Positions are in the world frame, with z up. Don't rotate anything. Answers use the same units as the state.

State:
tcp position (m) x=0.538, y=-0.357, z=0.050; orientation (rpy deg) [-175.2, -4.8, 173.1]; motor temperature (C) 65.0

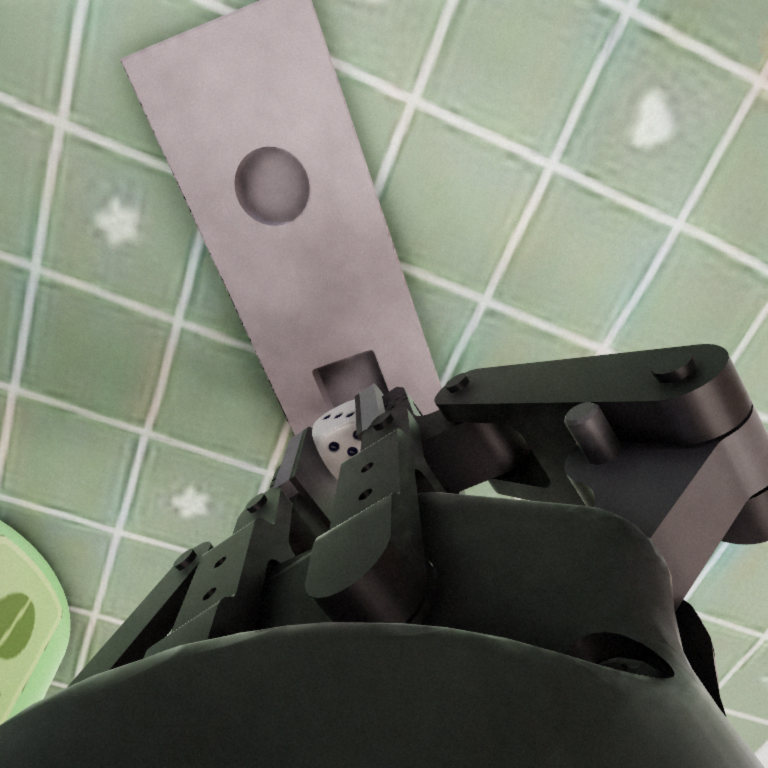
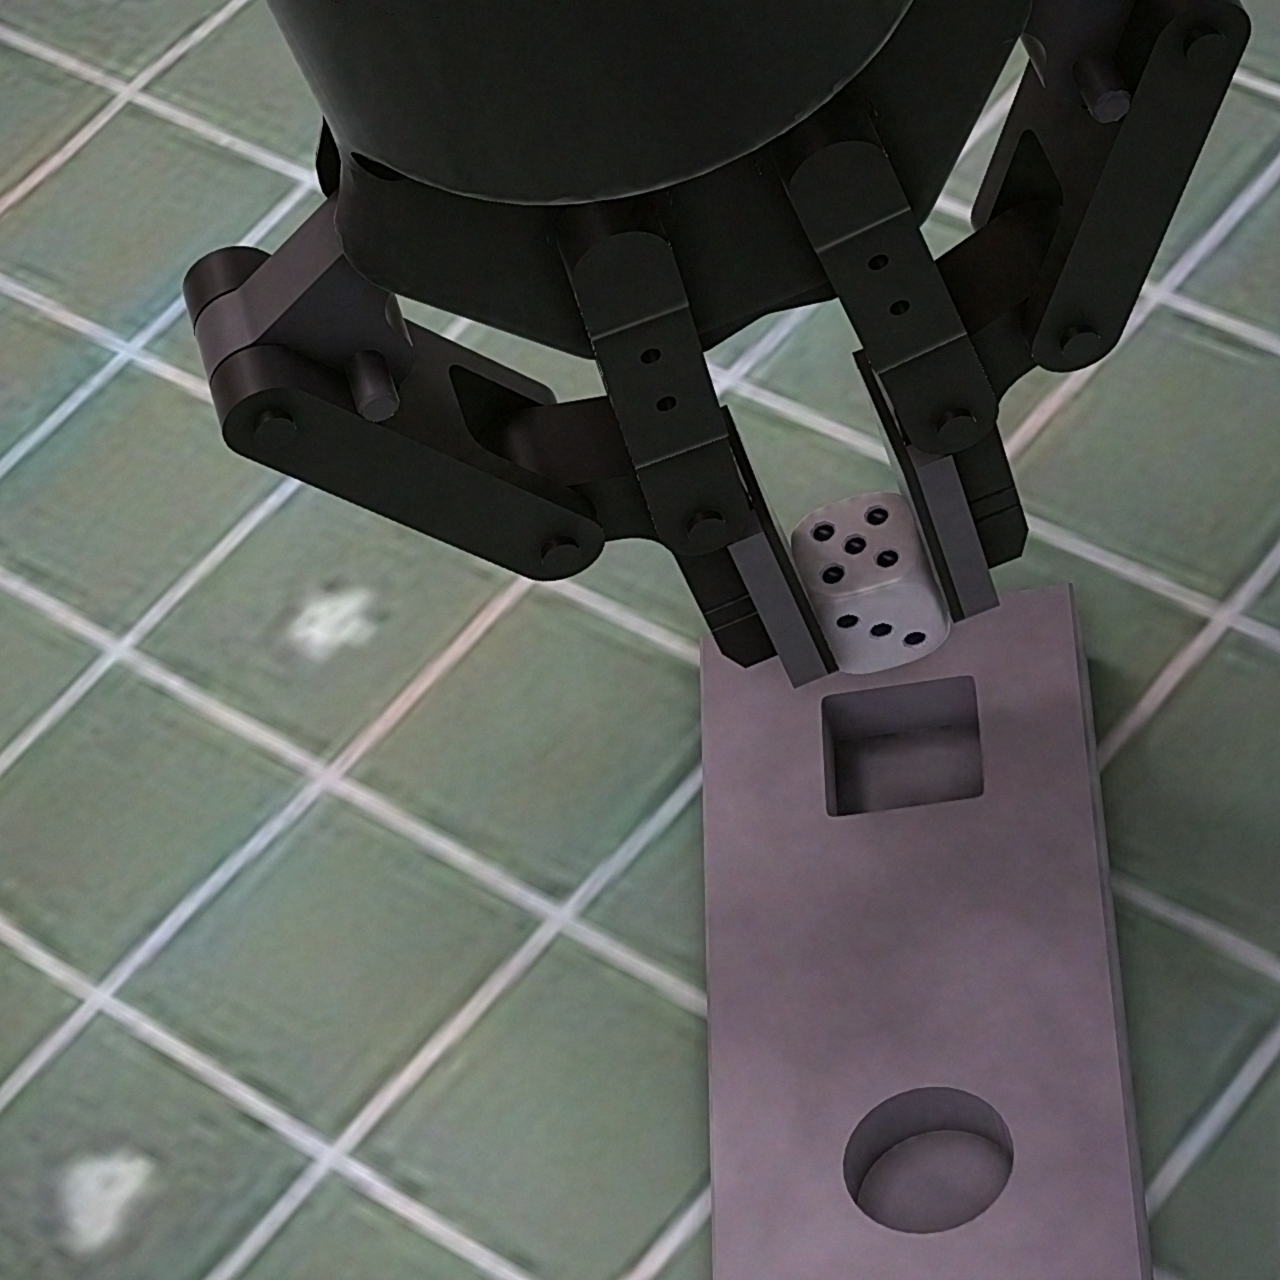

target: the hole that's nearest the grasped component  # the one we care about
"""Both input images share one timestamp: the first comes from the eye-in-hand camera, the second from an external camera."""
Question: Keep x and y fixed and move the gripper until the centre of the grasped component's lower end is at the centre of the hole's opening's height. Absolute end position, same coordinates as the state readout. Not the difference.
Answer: x=0.538, y=-0.357, z=0.028
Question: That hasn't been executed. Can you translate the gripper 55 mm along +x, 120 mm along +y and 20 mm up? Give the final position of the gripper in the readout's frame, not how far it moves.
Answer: x=0.593, y=-0.237, z=0.070
